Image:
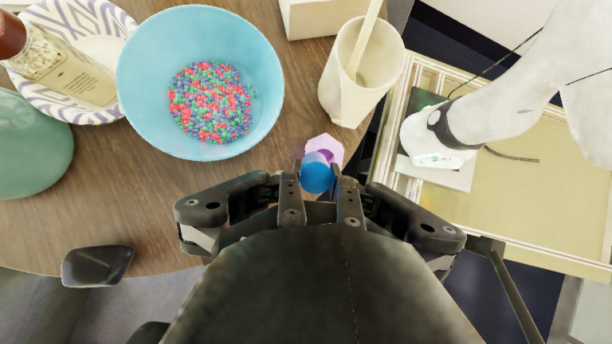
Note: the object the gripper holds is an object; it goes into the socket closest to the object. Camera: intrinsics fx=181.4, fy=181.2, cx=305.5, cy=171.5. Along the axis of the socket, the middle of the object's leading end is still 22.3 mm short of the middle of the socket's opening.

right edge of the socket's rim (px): [334, 161]
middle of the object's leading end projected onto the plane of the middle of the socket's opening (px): [315, 157]
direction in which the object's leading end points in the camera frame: [0.03, -0.26, 0.97]
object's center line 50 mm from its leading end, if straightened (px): [311, 181]
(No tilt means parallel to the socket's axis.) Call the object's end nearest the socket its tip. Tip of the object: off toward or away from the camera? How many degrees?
Away, 8°
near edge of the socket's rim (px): [324, 148]
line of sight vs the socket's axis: 18°
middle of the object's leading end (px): [314, 163]
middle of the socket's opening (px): [323, 160]
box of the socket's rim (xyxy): [311, 148, 334, 170]
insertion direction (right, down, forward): [0.10, -0.37, 0.92]
